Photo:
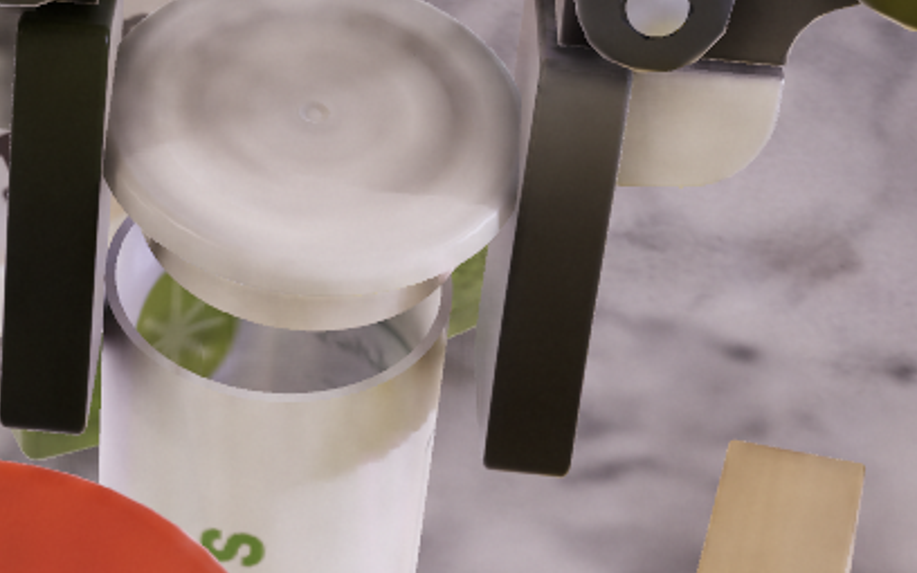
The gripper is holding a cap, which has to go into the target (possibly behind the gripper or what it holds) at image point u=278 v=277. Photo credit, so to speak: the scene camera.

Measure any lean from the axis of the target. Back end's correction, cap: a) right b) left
b
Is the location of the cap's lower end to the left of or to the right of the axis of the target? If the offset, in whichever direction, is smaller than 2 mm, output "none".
none
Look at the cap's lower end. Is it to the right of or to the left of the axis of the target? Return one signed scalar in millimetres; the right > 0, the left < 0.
1.5
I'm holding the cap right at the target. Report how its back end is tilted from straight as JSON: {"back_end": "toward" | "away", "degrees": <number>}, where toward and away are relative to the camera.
{"back_end": "toward", "degrees": 4}
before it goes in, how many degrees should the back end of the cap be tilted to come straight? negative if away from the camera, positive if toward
-4°
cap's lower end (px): (302, 206)
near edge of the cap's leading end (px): (292, 329)
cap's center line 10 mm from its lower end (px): (312, 119)
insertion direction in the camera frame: [-0.03, 0.76, 0.65]
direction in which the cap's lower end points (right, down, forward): [-0.05, 0.71, 0.70]
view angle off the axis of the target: 47 degrees
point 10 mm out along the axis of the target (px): (284, 190)
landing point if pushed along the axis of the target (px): (294, 303)
